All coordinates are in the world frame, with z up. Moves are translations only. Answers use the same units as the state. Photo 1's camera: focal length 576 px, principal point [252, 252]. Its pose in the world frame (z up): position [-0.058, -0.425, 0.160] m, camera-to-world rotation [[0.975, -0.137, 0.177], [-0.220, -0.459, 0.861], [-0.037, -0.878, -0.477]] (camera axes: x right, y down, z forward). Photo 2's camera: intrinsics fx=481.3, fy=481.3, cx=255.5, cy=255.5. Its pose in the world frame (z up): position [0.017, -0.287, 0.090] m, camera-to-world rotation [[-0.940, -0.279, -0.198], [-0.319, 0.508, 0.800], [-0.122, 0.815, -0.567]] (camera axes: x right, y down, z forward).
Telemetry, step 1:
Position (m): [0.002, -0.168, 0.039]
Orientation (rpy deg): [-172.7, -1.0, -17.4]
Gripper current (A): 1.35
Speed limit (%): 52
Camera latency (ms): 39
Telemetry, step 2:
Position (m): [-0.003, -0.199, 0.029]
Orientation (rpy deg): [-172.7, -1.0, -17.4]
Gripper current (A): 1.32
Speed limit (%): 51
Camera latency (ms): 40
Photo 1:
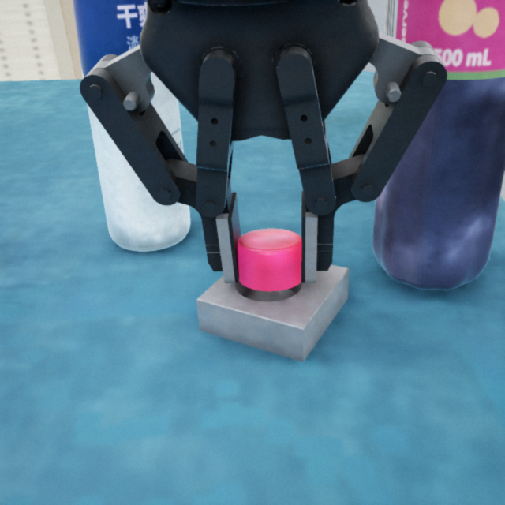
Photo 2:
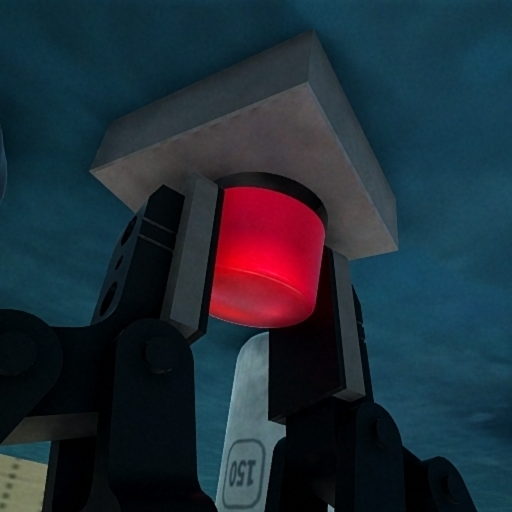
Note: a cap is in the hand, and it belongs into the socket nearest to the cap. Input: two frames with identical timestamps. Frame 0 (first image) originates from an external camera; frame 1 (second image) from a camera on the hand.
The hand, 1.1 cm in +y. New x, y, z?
[-0.003, -0.188, 0.029]
